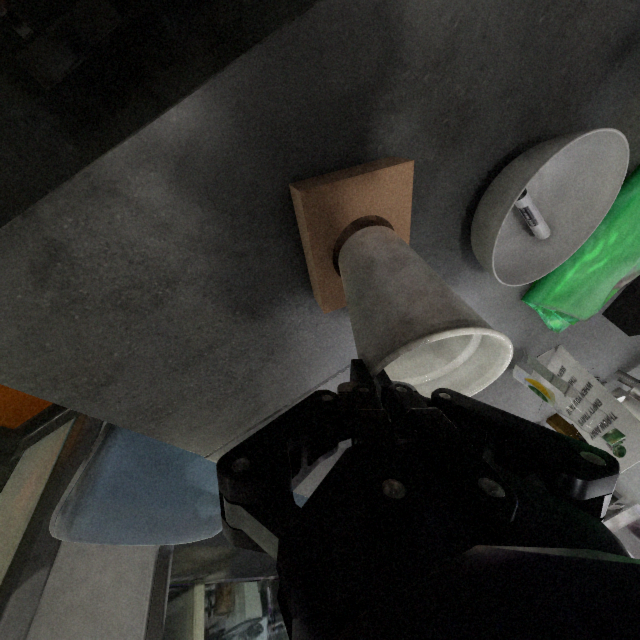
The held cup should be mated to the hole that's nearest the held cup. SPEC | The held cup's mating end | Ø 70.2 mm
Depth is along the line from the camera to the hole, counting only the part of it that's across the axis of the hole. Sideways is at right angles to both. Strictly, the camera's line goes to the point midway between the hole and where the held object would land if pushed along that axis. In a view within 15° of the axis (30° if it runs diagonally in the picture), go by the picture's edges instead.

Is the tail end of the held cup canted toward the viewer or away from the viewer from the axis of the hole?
toward
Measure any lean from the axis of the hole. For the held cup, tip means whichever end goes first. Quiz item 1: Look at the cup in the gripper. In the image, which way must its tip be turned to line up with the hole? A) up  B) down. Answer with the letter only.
B
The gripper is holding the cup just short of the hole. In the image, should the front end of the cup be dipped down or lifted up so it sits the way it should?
down
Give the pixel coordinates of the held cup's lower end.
(369, 255)
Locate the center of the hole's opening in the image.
(365, 251)
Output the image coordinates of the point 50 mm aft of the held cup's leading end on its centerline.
(385, 285)
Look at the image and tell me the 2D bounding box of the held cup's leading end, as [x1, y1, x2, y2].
[338, 225, 400, 281]
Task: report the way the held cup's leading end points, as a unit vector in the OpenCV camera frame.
[-0.14, -0.70, 0.70]
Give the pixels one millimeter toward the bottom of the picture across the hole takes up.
1.0
